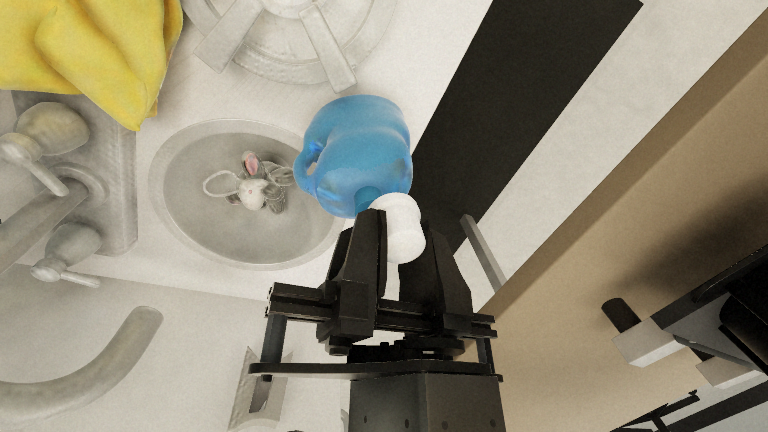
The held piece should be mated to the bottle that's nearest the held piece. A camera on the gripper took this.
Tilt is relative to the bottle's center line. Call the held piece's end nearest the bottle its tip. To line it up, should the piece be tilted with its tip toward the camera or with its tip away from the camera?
Tilt it 2.5° with its tip away from the camera.

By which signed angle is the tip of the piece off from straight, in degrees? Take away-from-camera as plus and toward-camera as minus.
-2.5°

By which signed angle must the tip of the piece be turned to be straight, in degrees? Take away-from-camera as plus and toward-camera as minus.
+2.5°

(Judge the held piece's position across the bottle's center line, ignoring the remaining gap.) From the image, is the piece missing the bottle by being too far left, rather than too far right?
No

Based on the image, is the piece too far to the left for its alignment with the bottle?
No

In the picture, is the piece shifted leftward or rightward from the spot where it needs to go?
It's shifted rightward.

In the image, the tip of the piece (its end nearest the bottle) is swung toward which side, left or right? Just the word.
left

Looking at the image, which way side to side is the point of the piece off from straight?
Left

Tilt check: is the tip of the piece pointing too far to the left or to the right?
left
